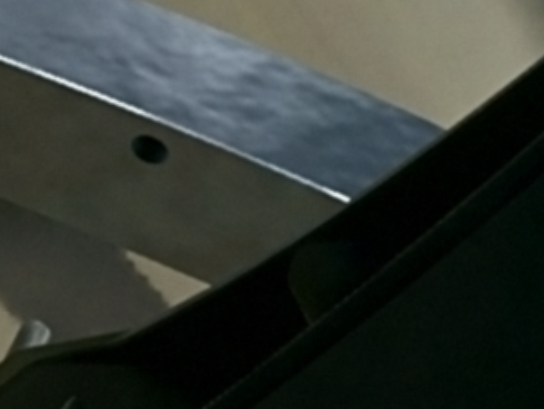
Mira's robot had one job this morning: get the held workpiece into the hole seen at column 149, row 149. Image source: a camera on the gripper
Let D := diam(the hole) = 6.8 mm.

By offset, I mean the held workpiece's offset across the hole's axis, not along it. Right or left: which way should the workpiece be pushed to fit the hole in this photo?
It should be pushed to the right.

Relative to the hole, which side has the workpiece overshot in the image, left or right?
Left

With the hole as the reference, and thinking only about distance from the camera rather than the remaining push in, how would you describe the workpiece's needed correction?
Closer to the camera
